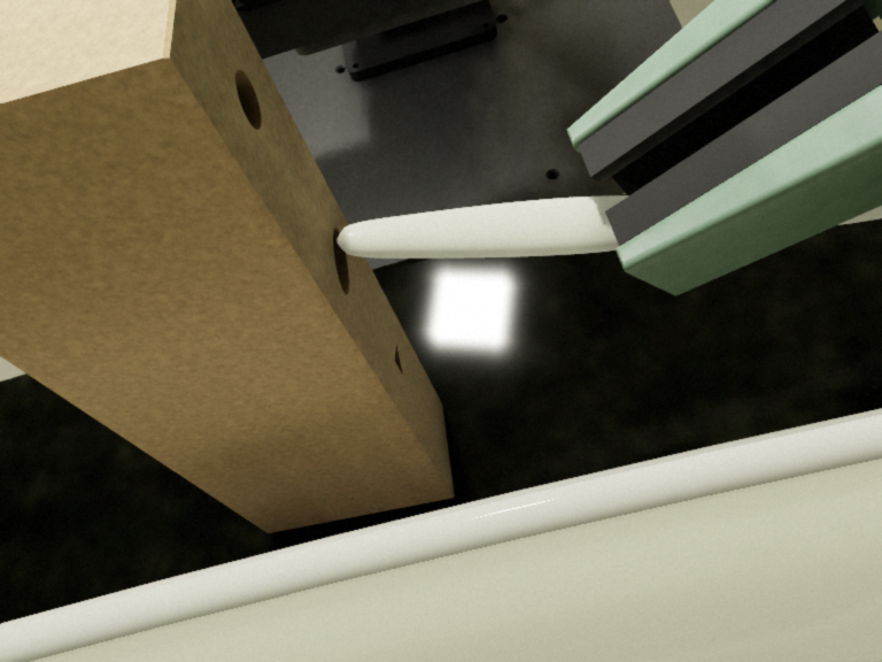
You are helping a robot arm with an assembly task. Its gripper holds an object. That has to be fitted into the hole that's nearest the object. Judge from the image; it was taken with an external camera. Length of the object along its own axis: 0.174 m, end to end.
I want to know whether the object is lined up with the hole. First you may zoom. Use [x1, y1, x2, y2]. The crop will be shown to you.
[160, 30, 530, 400]
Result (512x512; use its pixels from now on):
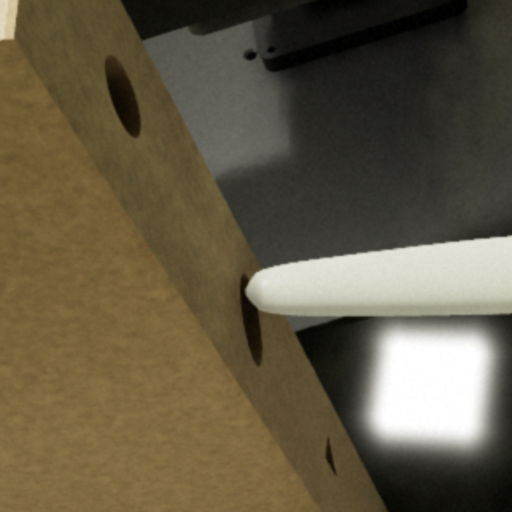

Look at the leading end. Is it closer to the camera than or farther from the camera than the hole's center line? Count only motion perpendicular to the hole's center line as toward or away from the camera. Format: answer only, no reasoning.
Closer

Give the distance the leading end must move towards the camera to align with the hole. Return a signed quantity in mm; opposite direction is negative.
-3.2

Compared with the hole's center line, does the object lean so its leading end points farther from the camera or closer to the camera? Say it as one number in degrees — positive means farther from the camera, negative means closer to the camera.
-17

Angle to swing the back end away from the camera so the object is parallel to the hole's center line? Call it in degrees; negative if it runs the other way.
-17

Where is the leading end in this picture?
(245, 292)

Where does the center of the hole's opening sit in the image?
(251, 319)

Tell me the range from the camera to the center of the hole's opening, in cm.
14.5 cm

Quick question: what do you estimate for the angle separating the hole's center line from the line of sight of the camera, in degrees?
77°

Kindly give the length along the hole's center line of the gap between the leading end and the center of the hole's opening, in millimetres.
1.0 mm

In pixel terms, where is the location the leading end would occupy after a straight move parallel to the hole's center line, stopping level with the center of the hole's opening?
(239, 293)
